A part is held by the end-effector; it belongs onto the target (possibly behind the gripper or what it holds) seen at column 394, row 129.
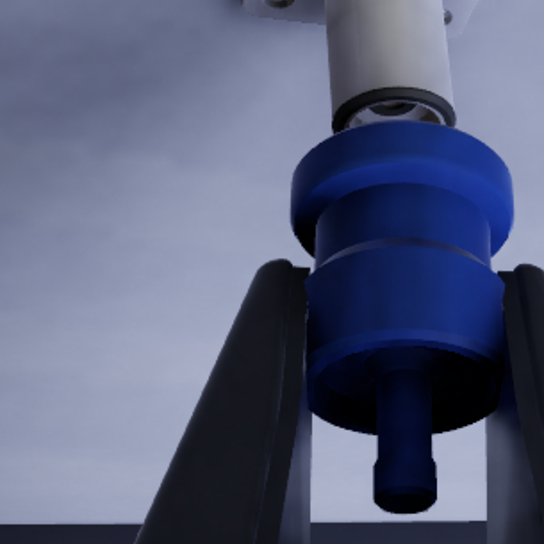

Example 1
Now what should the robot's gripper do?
Tilt the part's back end 4° right and 6° to the far side, pivoting on its leading end. Move the part 3.3 mm to the far side. Then guide it straight on.
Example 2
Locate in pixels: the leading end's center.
(402, 185)
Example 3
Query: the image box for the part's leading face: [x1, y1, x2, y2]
[291, 114, 512, 246]
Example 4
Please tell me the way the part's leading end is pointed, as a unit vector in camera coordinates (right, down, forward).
[-0.05, -0.85, 0.53]
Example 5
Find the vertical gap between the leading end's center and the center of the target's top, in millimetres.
6.4 mm
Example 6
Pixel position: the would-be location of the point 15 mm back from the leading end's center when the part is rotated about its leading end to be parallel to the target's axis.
(422, 405)
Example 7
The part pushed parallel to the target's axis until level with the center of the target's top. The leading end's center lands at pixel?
(395, 101)
